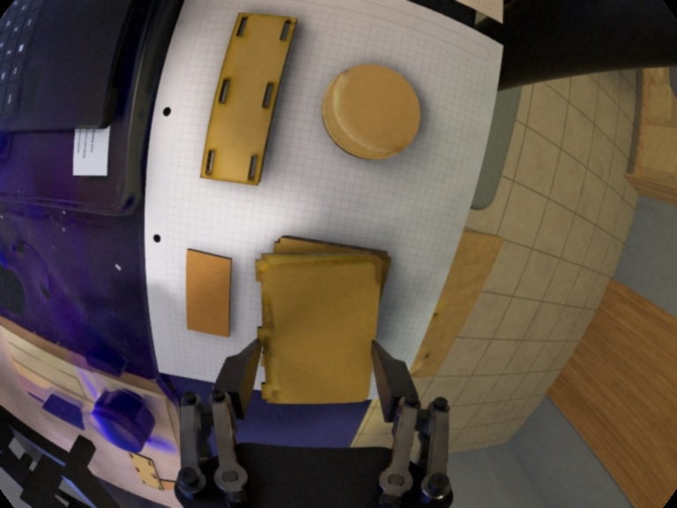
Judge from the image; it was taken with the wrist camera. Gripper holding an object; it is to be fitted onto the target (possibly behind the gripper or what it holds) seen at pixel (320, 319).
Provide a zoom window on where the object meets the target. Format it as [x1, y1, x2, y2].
[200, 170, 500, 470]
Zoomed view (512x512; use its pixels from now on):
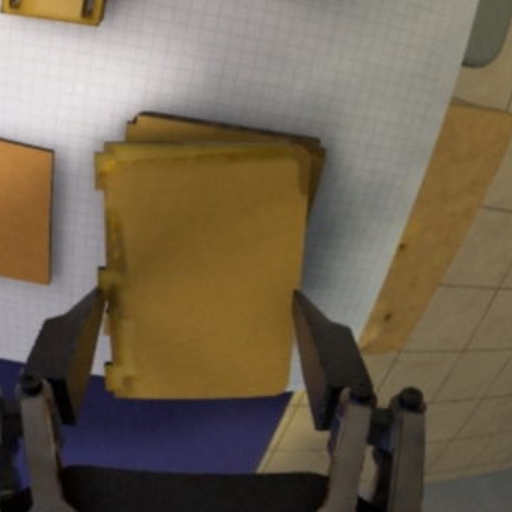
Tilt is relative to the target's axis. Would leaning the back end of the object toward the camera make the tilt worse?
Yes
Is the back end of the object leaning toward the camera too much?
Yes
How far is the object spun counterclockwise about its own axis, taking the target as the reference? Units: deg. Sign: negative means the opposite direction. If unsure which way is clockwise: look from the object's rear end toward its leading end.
8
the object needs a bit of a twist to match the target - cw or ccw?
cw
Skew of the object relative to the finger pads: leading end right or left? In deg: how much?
Can't tell exactly from this view: probably between 21° left and 22° right. A closer look or another angle would help.
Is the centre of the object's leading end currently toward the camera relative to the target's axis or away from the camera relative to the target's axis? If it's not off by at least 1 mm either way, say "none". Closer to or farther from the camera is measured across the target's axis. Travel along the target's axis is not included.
Away
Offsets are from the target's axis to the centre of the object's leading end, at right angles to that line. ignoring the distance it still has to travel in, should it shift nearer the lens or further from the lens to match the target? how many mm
nearer the lens, 3.2 mm
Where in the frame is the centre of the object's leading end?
(199, 283)
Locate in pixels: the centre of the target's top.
(205, 255)
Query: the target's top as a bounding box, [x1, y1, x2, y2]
[102, 111, 330, 357]
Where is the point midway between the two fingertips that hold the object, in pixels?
(198, 290)
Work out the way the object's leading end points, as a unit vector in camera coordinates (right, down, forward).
[-0.10, -0.16, 0.98]
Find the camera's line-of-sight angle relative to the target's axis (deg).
33°
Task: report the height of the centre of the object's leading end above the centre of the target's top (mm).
13.6 mm
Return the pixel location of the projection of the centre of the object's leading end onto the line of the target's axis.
(207, 275)
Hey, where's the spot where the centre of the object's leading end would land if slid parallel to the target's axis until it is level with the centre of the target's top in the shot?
(197, 263)
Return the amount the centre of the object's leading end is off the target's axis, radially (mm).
4.5 mm
